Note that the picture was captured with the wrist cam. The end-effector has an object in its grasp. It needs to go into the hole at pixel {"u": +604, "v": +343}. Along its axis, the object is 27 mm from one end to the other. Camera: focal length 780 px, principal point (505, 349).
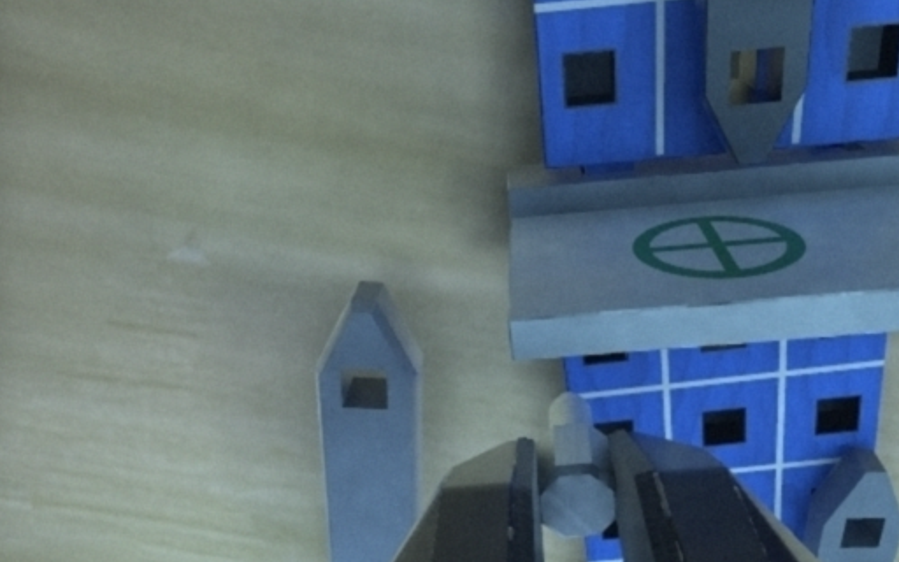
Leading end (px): (569, 403)
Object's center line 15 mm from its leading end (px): (573, 454)
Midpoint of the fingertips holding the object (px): (572, 450)
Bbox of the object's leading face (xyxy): [552, 388, 585, 417]
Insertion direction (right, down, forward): [0.01, -0.48, 0.88]
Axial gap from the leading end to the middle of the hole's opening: 26 mm
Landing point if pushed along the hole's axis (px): (561, 327)
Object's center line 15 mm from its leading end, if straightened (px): (575, 461)
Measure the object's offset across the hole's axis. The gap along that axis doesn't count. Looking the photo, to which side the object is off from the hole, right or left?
Left
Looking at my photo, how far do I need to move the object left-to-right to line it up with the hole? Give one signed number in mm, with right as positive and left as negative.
+7 mm
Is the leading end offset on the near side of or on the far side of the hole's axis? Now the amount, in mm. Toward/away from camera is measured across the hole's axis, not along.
5 mm to the near side
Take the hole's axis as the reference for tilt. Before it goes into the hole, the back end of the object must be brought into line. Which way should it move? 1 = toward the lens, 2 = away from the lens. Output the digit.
2
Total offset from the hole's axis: 9 mm
